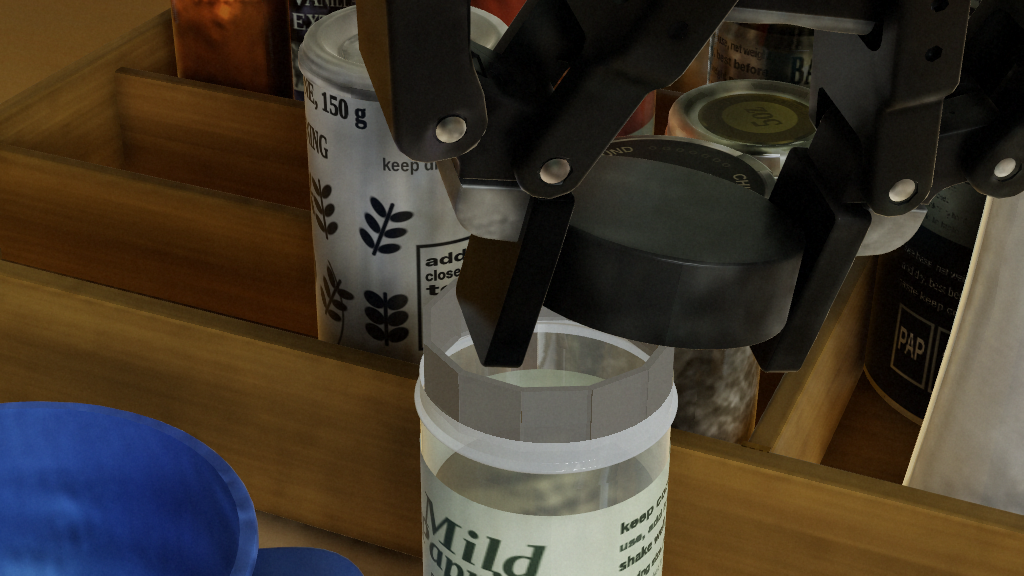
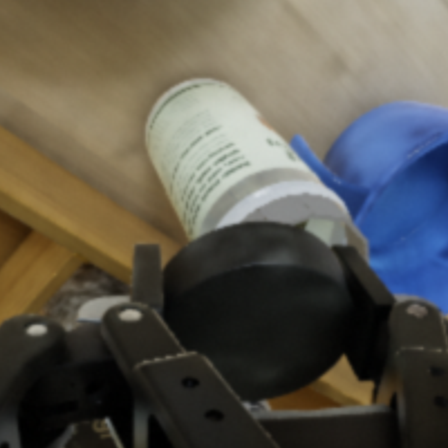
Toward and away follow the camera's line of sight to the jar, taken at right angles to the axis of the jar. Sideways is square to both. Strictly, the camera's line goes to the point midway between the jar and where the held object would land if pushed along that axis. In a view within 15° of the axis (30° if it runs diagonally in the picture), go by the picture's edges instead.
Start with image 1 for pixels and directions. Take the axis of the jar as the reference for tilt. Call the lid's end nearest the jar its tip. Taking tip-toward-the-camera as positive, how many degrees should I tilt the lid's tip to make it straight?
-8 degrees
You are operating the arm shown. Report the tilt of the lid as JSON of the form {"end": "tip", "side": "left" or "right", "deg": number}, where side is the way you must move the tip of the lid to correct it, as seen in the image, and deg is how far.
{"end": "tip", "side": "right", "deg": 9}
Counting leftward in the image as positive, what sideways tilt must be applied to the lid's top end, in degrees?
9°
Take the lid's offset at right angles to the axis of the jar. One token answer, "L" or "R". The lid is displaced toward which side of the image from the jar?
R
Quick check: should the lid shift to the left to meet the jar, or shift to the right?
It should shift to the left.
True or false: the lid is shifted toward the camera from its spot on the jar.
False
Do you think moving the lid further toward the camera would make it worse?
No
